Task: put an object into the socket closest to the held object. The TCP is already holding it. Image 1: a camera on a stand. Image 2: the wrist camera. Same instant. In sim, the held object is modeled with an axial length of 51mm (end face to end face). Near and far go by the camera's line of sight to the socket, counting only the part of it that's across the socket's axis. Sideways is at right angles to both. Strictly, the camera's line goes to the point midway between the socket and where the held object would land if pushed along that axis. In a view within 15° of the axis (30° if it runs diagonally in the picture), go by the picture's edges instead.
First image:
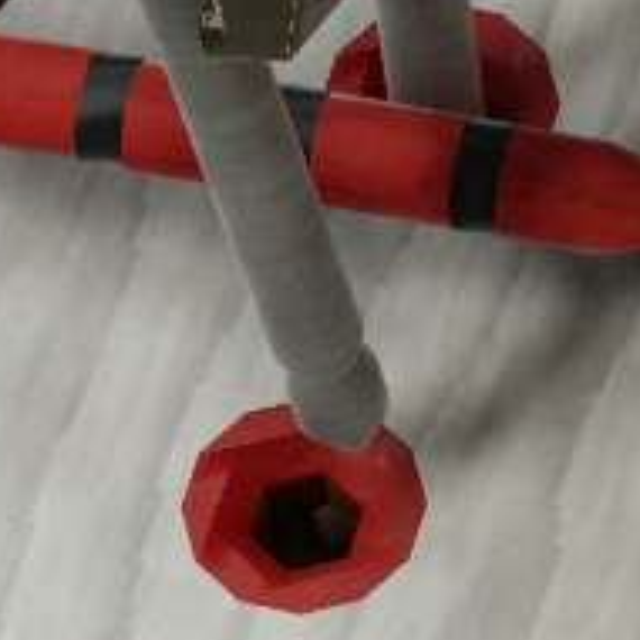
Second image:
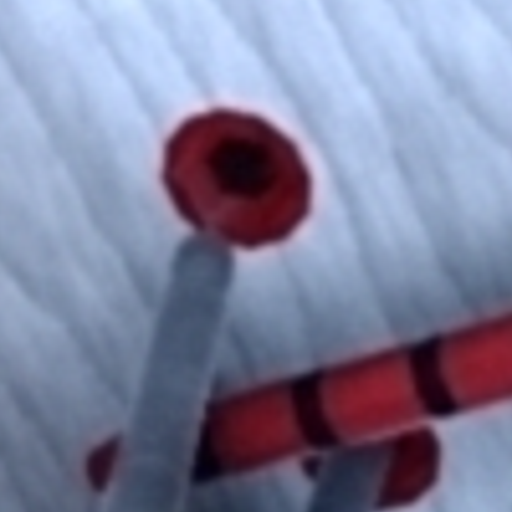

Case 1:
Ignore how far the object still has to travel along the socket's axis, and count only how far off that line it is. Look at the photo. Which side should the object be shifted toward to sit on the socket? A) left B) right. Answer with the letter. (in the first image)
A
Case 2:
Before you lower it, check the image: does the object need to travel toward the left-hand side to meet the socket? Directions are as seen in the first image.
Yes
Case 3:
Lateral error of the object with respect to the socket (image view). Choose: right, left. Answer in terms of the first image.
Right
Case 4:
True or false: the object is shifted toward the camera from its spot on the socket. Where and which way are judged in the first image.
False
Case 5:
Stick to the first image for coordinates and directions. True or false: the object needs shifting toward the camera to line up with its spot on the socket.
True
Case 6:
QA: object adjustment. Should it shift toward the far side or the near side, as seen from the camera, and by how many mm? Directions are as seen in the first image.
Near side, 1.0 mm
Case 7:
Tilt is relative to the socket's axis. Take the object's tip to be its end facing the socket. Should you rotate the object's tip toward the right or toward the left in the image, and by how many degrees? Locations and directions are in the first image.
Toward the left, 6°
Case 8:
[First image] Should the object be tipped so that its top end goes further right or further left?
right
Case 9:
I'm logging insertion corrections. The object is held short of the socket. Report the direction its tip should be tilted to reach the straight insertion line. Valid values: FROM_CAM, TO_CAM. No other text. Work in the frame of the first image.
FROM_CAM
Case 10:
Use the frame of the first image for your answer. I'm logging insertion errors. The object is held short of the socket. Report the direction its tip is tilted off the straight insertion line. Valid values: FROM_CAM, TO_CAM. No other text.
TO_CAM
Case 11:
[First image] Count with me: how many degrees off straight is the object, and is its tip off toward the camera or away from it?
5 degrees, toward the camera.
